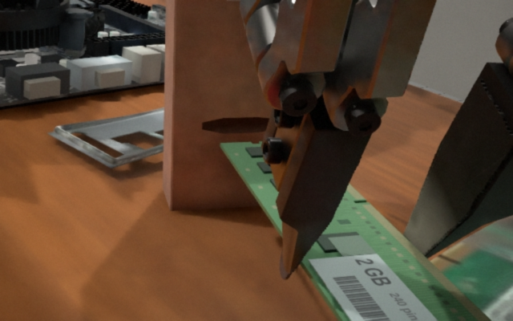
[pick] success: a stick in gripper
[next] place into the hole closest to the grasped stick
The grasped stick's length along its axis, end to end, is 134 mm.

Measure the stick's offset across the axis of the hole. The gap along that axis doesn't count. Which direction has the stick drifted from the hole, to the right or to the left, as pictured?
It has drifted to the right.
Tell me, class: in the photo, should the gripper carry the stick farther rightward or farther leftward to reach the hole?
It should carry it farther leftward.
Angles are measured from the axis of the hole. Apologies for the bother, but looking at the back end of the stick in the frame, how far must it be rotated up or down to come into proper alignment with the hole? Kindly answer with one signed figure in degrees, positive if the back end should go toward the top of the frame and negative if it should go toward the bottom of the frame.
-3°
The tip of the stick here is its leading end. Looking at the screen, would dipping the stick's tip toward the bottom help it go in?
No
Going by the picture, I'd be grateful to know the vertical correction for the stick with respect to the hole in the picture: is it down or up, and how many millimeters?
Up, 2.3 mm
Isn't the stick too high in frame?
No
